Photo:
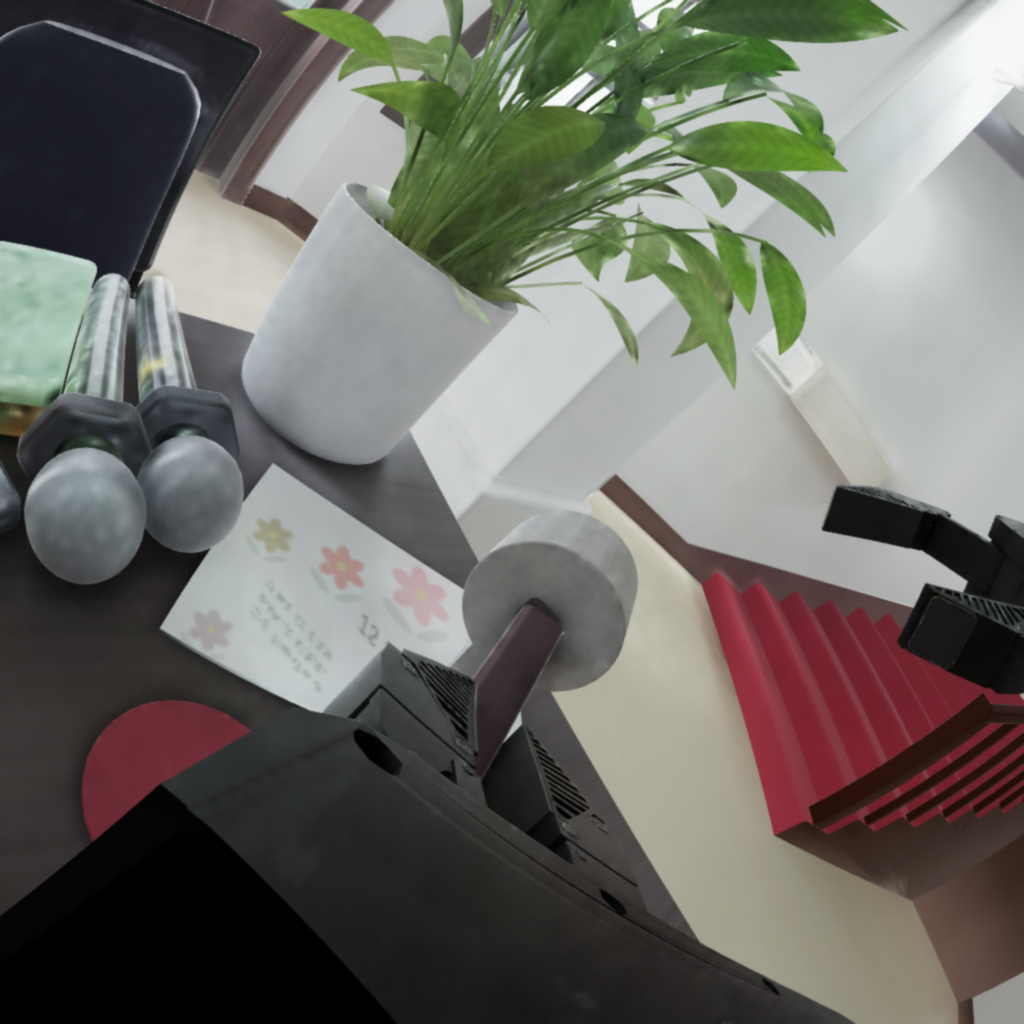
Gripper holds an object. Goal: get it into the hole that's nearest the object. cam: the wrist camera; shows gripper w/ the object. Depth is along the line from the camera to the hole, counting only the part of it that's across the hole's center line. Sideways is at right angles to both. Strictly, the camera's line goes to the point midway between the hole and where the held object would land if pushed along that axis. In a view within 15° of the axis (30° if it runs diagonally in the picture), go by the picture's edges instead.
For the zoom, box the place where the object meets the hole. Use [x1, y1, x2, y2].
[470, 580, 640, 750]
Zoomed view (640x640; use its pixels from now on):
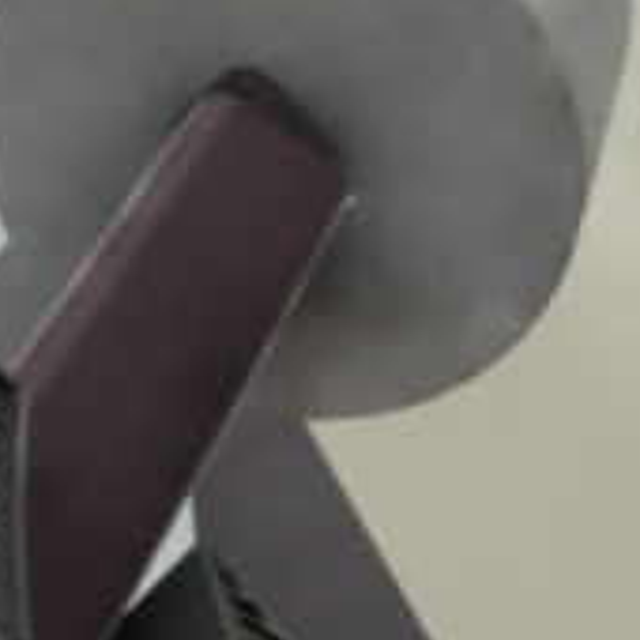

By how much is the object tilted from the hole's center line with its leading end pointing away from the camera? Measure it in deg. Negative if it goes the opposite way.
-5

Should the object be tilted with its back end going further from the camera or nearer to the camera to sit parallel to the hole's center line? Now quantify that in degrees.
5° nearer

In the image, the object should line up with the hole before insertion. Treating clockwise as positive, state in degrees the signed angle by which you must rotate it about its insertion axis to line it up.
+11°

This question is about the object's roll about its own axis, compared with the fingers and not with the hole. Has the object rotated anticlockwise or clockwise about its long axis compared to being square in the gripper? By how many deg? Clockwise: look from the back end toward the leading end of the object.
9° anticlockwise
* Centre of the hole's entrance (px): (263, 158)
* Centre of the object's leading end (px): (253, 176)
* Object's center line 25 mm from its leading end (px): (178, 300)
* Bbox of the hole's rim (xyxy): [165, 66, 363, 247]
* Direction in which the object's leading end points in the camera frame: [0.36, -0.34, 0.87]
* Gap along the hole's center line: 6 mm
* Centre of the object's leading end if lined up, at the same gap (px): (249, 180)
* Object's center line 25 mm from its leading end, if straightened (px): (185, 286)
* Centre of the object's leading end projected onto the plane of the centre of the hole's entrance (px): (267, 154)
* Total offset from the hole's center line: 1 mm
